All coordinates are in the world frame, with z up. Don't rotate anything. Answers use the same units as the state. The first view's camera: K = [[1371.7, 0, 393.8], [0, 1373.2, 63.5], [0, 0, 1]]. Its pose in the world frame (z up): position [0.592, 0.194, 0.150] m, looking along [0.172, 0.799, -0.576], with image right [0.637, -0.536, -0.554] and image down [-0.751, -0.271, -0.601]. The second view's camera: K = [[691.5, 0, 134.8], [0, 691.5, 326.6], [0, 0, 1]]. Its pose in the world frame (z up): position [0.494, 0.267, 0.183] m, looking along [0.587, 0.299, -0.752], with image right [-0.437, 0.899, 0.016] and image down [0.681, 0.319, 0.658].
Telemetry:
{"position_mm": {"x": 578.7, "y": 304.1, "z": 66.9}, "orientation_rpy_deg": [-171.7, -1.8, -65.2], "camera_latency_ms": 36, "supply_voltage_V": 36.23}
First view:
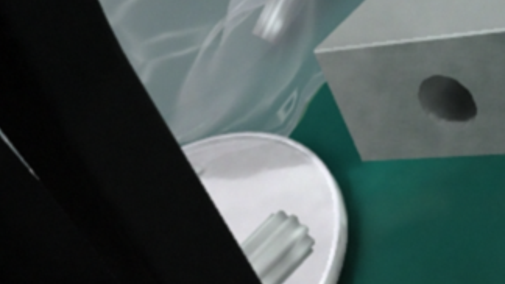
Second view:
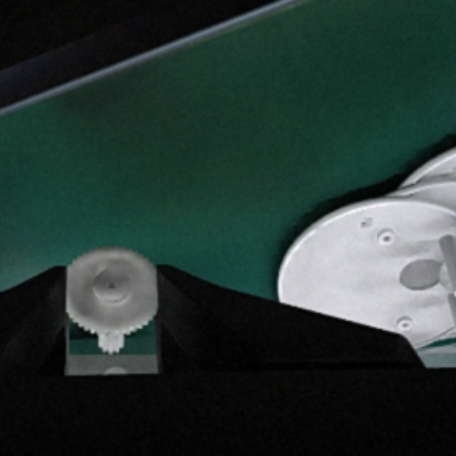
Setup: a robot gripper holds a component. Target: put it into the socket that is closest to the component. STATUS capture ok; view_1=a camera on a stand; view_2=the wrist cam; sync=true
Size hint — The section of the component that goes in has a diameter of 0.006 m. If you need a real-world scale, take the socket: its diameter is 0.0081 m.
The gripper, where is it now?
{"x": 578.7, "y": 304.1, "z": 66.9}

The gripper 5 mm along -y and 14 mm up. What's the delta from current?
{"x": 0.0, "y": -5.0, "z": 14.0}

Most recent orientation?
[-171.7, -1.8, -65.2]
